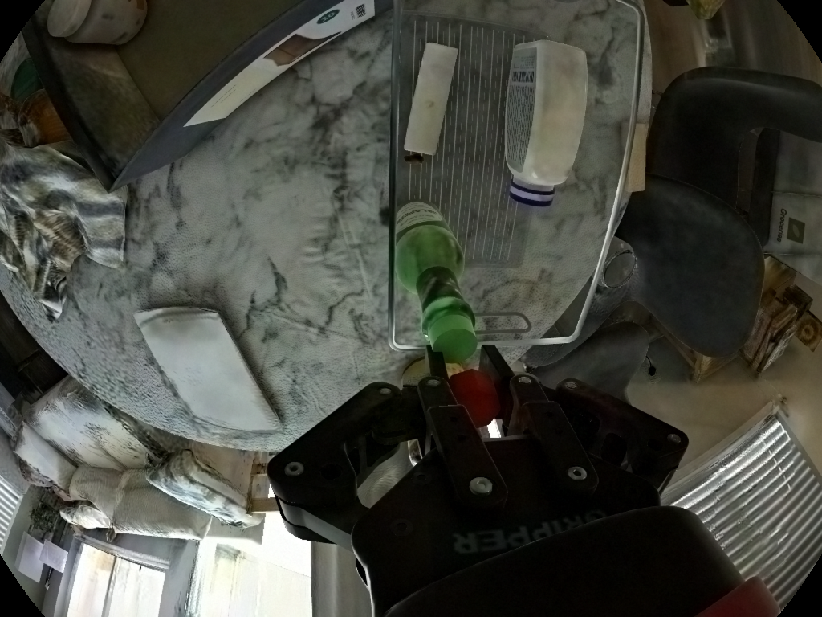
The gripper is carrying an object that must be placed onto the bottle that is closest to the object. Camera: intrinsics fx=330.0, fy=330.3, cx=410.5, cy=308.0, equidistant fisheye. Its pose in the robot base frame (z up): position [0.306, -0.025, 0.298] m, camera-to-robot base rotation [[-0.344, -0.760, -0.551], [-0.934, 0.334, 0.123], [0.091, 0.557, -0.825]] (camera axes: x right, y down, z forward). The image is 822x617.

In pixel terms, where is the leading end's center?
(468,391)
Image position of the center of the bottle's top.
(455,347)
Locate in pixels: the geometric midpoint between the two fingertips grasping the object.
(459,362)
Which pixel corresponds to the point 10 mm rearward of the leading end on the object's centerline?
(472,406)
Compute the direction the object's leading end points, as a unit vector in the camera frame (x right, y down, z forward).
[-0.02, -0.39, 0.92]
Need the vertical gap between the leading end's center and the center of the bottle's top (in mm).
21.0
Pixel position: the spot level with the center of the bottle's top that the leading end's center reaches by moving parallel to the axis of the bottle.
(459,360)
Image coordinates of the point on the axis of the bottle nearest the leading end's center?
(464,378)
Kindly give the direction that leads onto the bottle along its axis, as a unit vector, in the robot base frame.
[0.00, 0.00, -1.00]
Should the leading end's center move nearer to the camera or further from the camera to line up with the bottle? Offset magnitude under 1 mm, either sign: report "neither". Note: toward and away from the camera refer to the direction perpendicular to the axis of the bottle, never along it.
Nearer
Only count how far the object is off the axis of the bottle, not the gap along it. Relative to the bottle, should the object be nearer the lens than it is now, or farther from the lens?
Nearer
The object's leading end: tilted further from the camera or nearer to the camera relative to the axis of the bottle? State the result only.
Further
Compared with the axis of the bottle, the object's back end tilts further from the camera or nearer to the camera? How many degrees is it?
11.5° nearer
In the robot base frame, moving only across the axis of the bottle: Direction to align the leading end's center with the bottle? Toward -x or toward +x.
+x
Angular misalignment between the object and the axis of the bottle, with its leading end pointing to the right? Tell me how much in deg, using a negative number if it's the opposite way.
+0.5
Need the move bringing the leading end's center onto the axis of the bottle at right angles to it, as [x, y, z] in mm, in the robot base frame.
[9.2, -0.4, 0.0]
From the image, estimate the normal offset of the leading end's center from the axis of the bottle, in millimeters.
9.2
